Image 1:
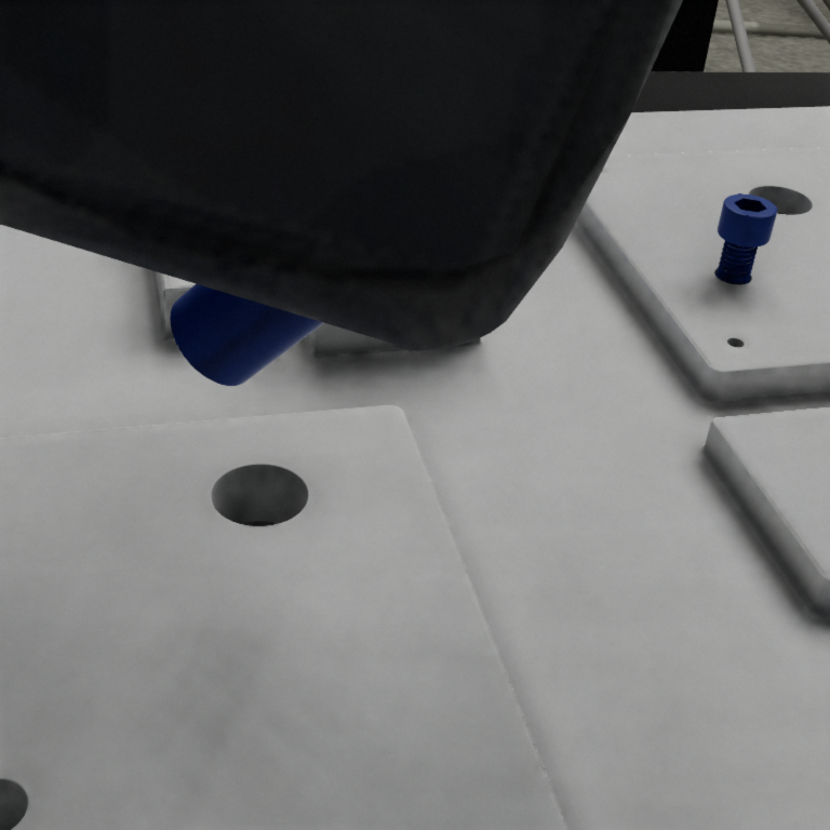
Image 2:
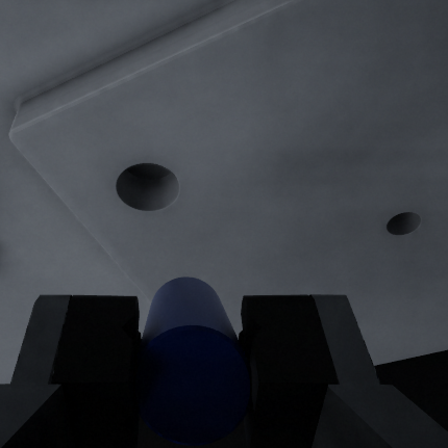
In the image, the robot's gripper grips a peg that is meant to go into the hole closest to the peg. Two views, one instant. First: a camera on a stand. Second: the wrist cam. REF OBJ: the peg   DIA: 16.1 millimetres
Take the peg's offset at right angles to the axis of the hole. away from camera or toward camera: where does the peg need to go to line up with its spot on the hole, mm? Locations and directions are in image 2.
toward camera, 4.2 mm
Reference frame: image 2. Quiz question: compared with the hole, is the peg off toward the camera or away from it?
Away from it
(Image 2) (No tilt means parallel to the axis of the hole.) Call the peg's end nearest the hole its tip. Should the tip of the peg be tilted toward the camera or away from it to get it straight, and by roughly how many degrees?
Toward the camera, 43.1°
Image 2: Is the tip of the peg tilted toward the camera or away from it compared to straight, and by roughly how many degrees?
Away from the camera, 43.1°
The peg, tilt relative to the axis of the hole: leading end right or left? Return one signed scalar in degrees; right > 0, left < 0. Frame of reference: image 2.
1.2
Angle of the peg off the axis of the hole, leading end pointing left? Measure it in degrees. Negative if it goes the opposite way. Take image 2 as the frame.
-1.2
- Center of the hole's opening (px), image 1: [259, 493]
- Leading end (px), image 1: [210, 341]
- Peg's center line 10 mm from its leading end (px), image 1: [253, 308]
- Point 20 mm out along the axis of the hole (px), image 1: [259, 401]
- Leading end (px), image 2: [186, 312]
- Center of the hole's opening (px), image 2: [147, 188]
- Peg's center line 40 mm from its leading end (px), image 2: [190, 366]
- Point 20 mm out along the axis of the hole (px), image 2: [144, 243]
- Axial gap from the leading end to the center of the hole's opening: 37.0 mm
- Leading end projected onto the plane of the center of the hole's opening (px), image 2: [184, 200]
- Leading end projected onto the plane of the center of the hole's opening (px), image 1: [216, 524]
